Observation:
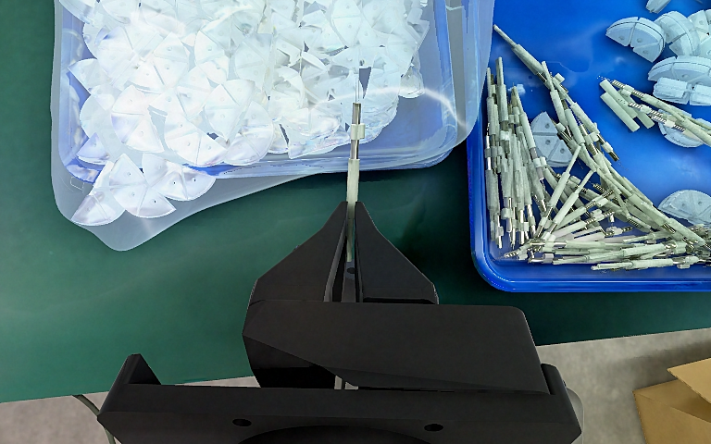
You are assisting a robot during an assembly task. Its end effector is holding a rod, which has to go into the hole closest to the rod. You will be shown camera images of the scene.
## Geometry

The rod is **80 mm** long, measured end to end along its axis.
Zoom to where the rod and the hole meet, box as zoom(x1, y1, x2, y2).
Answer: zoom(300, 200, 400, 300)
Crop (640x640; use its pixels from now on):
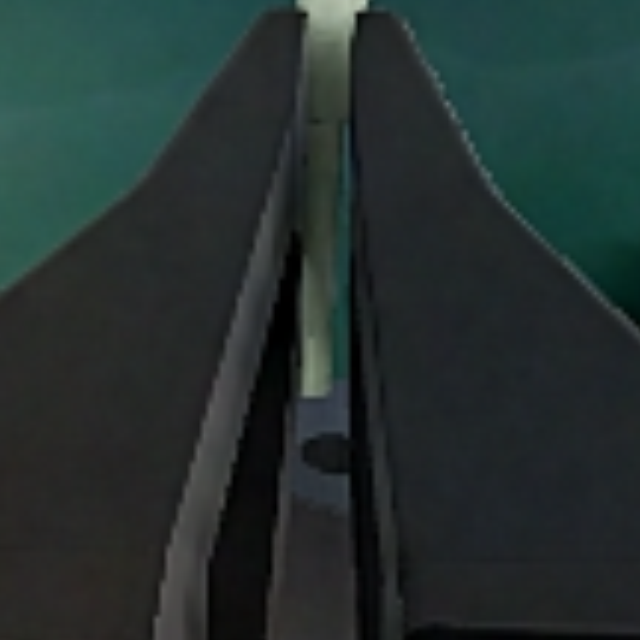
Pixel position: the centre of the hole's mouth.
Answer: [335, 454]
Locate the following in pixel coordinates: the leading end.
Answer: [313, 391]
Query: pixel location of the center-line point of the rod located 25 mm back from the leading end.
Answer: [329, 62]
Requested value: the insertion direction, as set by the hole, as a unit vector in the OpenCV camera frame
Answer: [-0.11, 0.90, 0.43]
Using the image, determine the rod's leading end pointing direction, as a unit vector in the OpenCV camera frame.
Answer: [-0.05, 0.94, 0.35]
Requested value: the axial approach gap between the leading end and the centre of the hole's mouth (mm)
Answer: 6.5 mm
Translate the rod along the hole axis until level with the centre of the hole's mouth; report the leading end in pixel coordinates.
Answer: [303, 468]
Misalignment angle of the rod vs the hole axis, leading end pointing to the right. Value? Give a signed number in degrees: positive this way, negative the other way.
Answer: 4
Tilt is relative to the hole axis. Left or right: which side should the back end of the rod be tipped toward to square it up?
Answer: Right
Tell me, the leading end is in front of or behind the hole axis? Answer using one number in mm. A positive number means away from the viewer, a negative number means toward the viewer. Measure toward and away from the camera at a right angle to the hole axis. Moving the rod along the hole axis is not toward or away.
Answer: -2.3
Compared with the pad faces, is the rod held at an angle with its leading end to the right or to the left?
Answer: left
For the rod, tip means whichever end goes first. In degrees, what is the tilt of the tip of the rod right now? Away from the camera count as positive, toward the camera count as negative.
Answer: -5°
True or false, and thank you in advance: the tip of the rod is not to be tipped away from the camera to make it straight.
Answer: False
